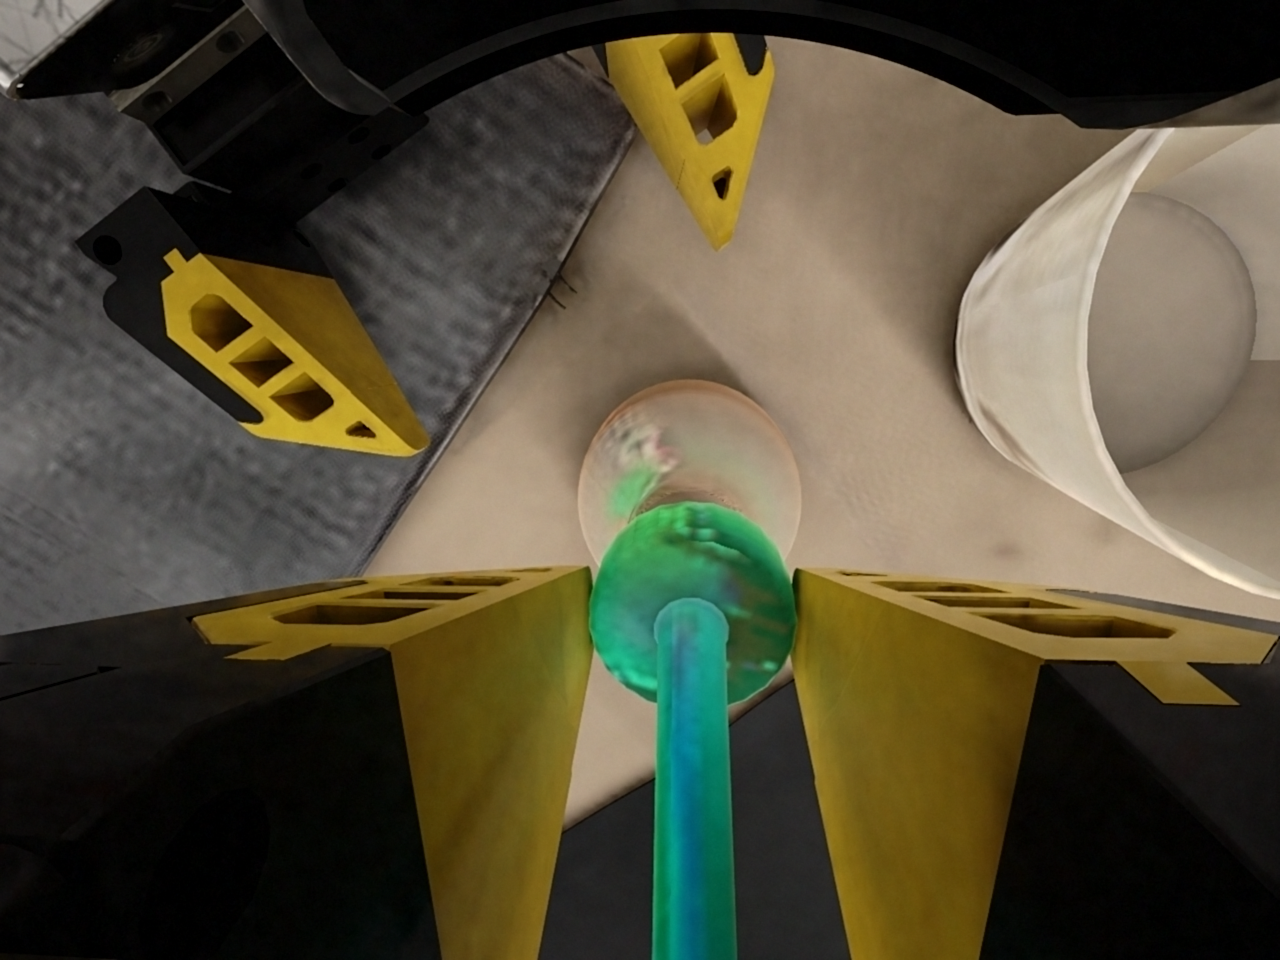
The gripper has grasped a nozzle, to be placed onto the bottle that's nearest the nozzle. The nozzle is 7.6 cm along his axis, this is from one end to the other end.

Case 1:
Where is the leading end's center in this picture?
(692, 589)
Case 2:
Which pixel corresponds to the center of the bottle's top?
(689, 548)
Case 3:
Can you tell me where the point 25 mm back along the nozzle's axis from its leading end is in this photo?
(690, 681)
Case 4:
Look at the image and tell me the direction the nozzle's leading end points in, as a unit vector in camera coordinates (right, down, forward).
[0.09, -0.30, 0.95]
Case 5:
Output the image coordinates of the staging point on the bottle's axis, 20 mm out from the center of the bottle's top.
(690, 579)
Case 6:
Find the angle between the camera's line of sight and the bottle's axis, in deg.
16
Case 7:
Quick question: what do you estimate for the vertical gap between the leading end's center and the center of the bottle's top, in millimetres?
25.2
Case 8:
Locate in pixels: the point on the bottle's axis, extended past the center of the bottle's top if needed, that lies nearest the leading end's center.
(690, 590)
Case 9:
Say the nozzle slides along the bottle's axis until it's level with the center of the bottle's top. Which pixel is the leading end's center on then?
(690, 548)
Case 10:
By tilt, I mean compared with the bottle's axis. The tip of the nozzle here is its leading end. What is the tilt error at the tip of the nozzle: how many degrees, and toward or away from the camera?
8° toward the camera
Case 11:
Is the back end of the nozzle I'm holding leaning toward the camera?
No.
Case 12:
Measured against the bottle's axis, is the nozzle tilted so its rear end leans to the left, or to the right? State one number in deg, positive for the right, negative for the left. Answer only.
-1
